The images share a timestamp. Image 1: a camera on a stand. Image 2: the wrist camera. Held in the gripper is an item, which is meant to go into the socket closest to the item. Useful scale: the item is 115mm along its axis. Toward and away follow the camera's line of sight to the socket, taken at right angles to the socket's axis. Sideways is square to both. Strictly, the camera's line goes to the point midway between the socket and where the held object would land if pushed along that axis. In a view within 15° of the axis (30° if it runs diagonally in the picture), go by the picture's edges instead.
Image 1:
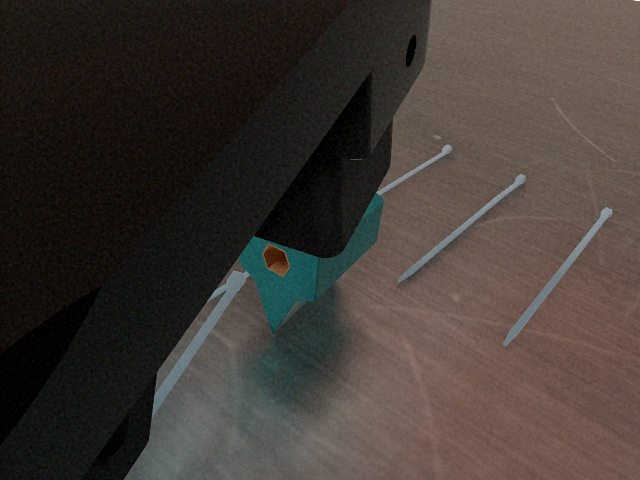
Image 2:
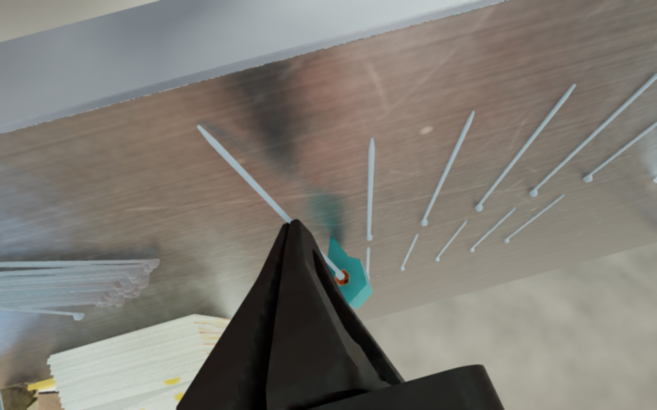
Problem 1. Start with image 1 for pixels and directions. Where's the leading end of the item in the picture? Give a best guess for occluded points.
(241, 273)
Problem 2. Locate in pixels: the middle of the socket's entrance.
(276, 260)
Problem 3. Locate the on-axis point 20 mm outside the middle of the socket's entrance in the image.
(229, 297)
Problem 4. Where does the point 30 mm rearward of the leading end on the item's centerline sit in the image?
(176, 367)
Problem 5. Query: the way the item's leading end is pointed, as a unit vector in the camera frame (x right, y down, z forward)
[0.42, -0.70, 0.57]
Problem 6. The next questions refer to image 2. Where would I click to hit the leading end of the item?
(342, 277)
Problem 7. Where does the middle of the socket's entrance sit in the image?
(342, 277)
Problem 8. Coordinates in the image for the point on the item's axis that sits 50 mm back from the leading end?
(300, 234)
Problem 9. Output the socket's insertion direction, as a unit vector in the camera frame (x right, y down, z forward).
[0.23, 0.40, 0.89]
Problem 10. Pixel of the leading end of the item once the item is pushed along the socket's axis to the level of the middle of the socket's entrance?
(345, 281)
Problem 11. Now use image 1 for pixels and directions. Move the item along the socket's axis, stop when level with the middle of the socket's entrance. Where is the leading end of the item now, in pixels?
(271, 250)
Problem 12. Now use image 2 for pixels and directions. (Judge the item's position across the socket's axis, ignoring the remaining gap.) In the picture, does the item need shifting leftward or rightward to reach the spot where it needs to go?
It needs shifting leftward.
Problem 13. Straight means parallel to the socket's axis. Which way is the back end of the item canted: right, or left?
It's canted left.
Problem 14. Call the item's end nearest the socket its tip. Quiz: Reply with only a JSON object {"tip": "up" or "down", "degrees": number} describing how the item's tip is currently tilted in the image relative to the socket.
{"tip": "down", "degrees": 13}
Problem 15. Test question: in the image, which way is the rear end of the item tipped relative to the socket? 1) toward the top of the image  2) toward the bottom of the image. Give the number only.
1
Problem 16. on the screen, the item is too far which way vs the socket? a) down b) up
a
